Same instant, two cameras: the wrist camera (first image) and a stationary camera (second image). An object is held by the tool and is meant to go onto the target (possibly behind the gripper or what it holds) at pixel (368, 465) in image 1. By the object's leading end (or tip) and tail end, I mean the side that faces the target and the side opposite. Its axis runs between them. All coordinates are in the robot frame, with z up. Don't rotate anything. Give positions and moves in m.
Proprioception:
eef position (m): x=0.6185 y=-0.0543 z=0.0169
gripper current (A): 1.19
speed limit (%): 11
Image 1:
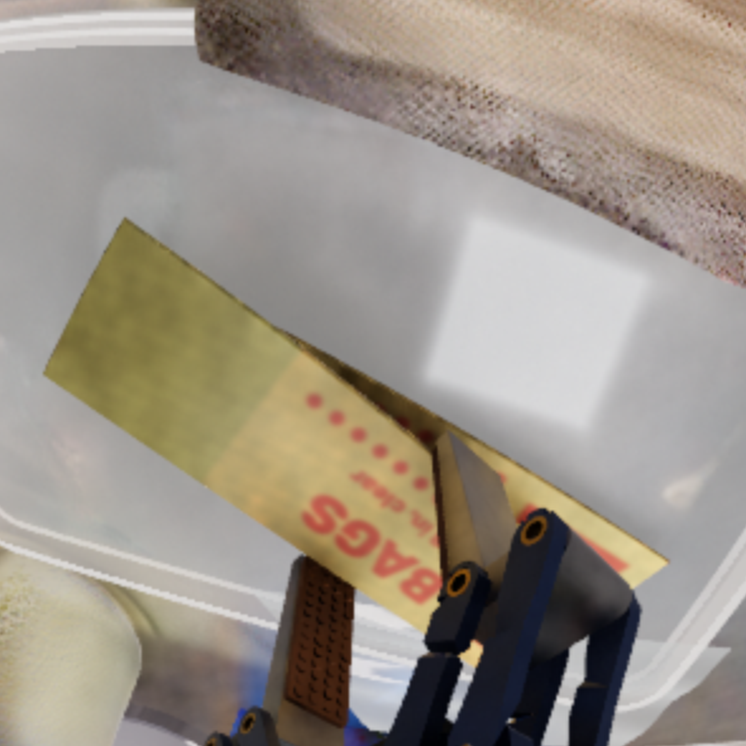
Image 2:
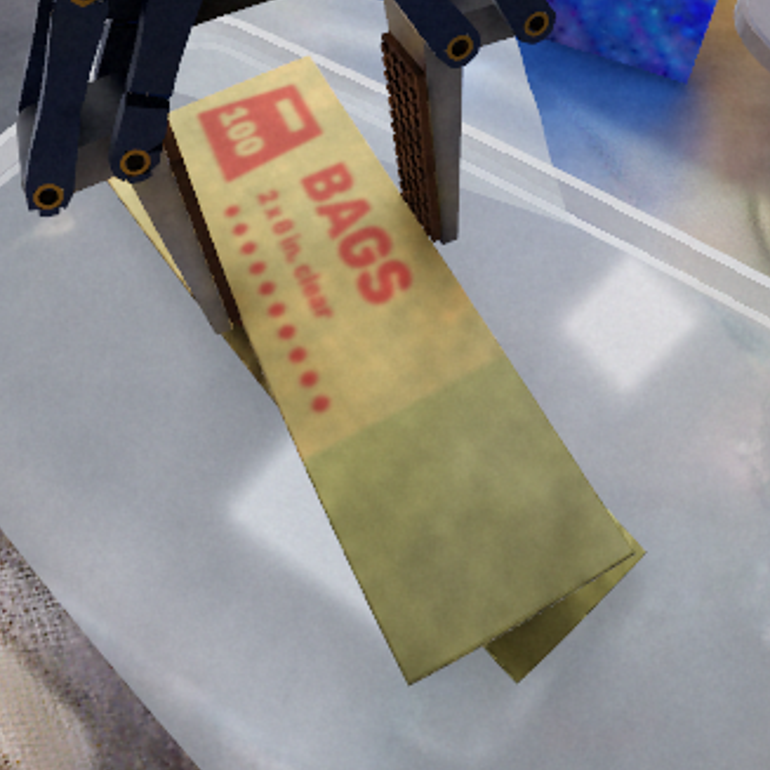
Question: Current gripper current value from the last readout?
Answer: 1.19 A
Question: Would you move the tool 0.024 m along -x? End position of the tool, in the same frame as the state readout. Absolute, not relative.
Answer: x=0.5945 y=-0.0543 z=0.0169
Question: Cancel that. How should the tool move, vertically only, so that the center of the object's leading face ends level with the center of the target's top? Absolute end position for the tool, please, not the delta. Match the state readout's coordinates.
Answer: x=0.6185 y=-0.0543 z=0.0028
